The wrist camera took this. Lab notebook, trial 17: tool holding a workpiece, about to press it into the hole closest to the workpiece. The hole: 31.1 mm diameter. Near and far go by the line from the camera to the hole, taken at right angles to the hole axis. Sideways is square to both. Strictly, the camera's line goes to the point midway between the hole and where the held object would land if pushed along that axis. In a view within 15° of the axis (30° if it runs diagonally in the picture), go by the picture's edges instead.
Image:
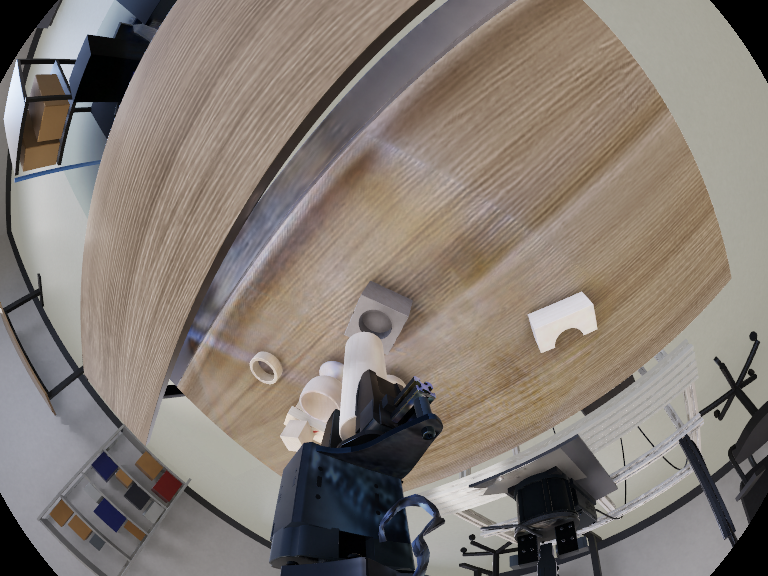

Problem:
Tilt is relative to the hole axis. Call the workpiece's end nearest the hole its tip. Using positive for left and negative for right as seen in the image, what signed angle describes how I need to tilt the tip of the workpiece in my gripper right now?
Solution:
-13°
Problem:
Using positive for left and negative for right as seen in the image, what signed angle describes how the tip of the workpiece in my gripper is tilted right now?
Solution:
13°
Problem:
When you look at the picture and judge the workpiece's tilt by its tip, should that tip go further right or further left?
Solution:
The tip should go further right.
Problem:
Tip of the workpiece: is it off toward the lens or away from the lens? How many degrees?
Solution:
Away from the lens, 9°
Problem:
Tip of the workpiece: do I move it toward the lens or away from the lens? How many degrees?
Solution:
Toward the lens, 9°
